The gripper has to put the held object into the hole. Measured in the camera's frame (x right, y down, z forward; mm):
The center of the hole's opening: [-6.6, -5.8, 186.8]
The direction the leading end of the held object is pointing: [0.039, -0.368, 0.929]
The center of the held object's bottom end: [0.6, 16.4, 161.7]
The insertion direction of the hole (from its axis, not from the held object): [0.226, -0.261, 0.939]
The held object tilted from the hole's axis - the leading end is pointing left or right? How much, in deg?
left, 11 degrees
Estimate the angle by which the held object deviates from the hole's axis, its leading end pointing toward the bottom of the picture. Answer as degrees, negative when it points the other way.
-6
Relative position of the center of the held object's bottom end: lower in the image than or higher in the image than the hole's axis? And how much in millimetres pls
lower, 14.7 mm
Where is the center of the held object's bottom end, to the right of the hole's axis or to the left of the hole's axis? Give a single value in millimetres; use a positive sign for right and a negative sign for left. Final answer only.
13.8
